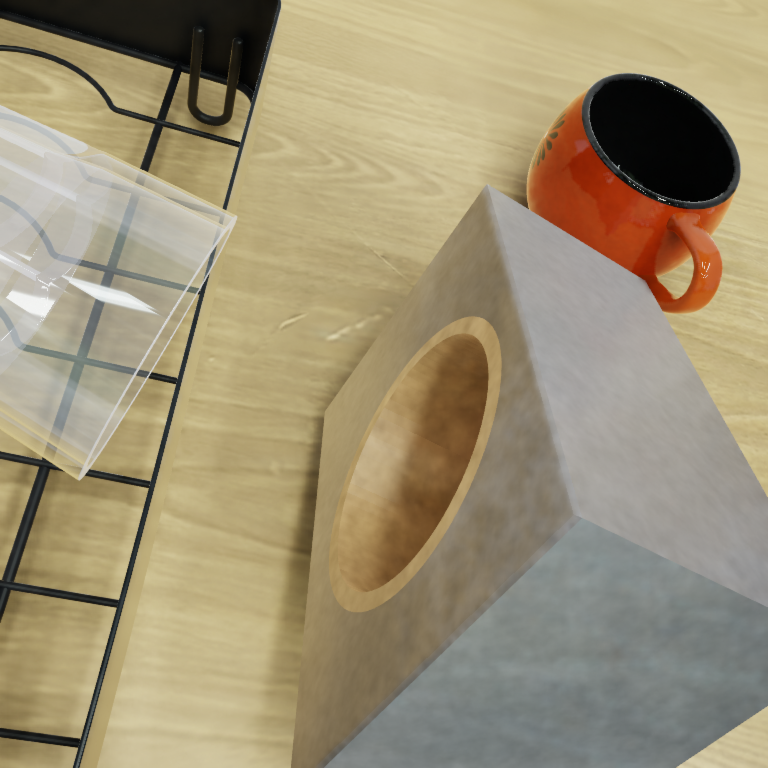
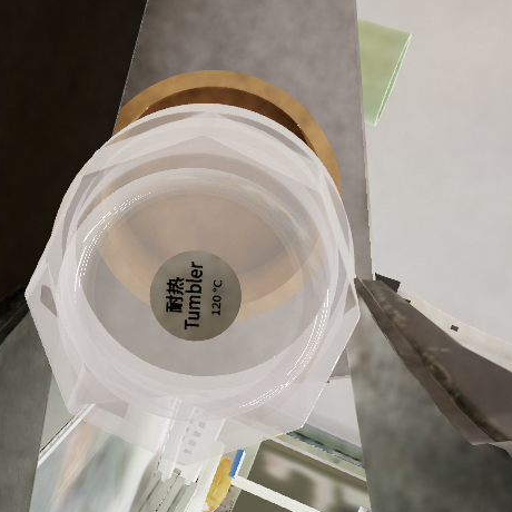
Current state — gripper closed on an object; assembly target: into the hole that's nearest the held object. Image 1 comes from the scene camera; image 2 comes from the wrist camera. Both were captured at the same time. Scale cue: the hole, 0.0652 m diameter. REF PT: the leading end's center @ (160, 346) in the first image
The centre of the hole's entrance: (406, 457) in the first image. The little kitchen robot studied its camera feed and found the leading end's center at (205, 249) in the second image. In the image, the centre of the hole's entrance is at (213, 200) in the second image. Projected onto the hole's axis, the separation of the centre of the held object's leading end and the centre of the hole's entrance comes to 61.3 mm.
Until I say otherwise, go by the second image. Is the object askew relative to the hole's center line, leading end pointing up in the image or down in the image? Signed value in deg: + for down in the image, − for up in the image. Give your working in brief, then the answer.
Leading end at (205, 249)
50 mm back along its center line: (199, 281)
If it were straight, that would be at (197, 315)
The difference has a component of 32.9 px up in the image
At about 5.73 px/mm, that's 32.9 / 5.73 = 5.7 mm
Its back end leans asin(5.7 / 50) = 7° that way, so its leading end points down in the image
=> 7
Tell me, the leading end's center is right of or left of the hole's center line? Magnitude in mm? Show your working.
Leading end at (205, 249), hole at (213, 200)
Gap along the axis ≈ 61.3 mm
Pushed straight in, it lands at (211, 202)
Its miss has a component of 2.5 px left
Scale that way ≈ 3.44 px/mm
Offset = 2.5 / 3.44 = 0.7 mm
=> left, 0.7 mm
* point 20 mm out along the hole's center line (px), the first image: (332, 422)
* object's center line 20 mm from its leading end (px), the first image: (74, 297)
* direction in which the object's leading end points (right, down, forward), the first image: [0.84, 0.50, 0.21]
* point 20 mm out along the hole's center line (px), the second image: (212, 213)
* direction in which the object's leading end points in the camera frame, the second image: [-0.01, -0.13, 0.99]
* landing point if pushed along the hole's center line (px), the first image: (404, 461)
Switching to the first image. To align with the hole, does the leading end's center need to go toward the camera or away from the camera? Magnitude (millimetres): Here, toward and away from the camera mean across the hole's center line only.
toward, 0.1 mm
